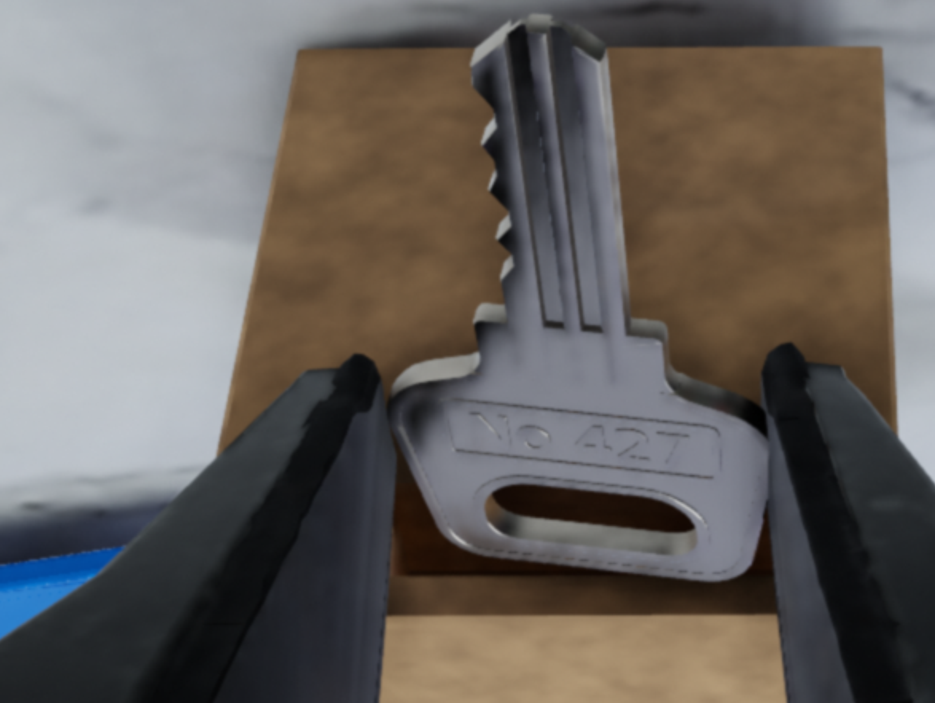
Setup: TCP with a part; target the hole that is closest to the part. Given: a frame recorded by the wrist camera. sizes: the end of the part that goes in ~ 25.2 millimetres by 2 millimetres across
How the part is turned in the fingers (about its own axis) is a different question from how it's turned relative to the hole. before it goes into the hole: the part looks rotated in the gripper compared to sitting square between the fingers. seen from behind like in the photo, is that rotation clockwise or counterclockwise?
clockwise
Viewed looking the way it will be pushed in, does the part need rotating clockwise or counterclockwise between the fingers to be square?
counterclockwise
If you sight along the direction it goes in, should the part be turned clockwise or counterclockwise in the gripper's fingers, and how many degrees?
Counterclockwise, 11 degrees
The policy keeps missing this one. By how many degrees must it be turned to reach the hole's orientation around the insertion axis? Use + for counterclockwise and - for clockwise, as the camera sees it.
8°
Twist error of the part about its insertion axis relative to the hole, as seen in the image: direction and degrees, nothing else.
clockwise 8°
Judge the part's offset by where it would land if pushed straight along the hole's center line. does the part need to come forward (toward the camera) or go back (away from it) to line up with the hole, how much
back, 4.0 mm
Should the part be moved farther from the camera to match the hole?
Yes
